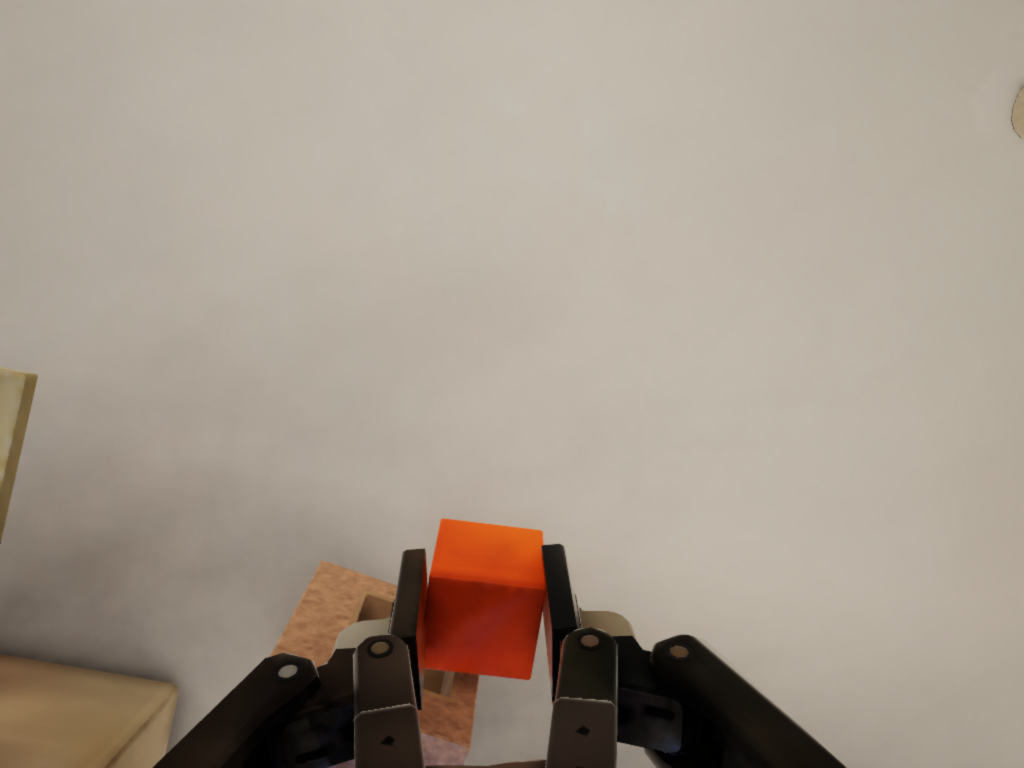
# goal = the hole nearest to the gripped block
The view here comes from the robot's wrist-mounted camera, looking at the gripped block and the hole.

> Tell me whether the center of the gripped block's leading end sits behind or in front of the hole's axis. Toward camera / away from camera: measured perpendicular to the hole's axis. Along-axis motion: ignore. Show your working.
Leading end at [477, 639], hole at [405, 642]
Gap along the axis ≈ 14.3 mm
Pushed straight in, it lands at [461, 678]
Its miss has a component of 11.4 px toward the viewer
Scale that way ≈ 2.28 px/mm
Offset = 11.4 / 2.28 = 5.0 mm
Answer: In front
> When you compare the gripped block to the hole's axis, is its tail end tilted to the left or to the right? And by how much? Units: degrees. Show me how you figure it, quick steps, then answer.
Leading end at [477, 639]
20 mm back along its center line: [486, 579]
If it were straight, that would be at [501, 582]
The difference has a component of 15.6 px to the left
At about 3.64 px/mm, that's 15.6 / 3.64 = 4.3 mm
Its tail end leans asin(4.3 / 20) = 12° that way, so its leading end points to the right
Answer: Left, 12°
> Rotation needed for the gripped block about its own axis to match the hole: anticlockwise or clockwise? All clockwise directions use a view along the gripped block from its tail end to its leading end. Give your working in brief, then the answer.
Across its leading end, its midline runs from [424, 633] to [529, 645]
Matched to the hole, that would run from [425, 631] to [529, 646]
So it's rolled about 2° anticlockwise
Answer: Clockwise
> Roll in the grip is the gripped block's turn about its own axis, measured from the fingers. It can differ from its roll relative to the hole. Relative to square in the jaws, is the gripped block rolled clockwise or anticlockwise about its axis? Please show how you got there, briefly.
Across its leading end, its midline runs from [424, 633] to [529, 645]
Square in the fingers, that would run from [424, 634] to [529, 643]
So it's rolled about 3° clockwise
Answer: Clockwise
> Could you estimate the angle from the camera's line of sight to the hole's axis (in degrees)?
52°
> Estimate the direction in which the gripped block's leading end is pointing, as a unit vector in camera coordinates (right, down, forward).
[-0.13, 0.94, 0.32]
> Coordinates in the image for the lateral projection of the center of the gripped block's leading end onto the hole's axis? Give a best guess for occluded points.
[420, 603]
